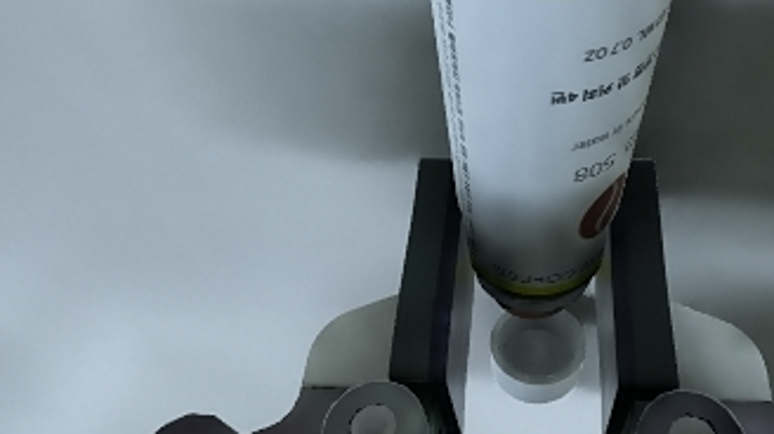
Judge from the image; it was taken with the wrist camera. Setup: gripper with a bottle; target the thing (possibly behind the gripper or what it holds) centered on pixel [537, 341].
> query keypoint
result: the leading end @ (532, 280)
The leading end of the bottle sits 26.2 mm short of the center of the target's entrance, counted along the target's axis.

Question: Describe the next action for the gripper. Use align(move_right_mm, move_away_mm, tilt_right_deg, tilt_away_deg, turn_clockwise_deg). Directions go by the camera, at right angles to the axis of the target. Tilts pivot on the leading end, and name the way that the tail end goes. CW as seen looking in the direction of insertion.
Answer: align(1.9, 2.4, 0, 7, 0)
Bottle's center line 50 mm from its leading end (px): (545, 75)
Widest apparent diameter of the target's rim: 80 px
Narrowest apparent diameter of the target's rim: 69 px
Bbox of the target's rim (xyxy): [497, 308, 578, 377]
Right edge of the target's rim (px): (578, 344)
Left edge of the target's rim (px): (497, 338)
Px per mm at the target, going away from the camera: 3.9
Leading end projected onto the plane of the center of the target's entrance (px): (528, 350)
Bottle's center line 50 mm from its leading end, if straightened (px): (546, 39)
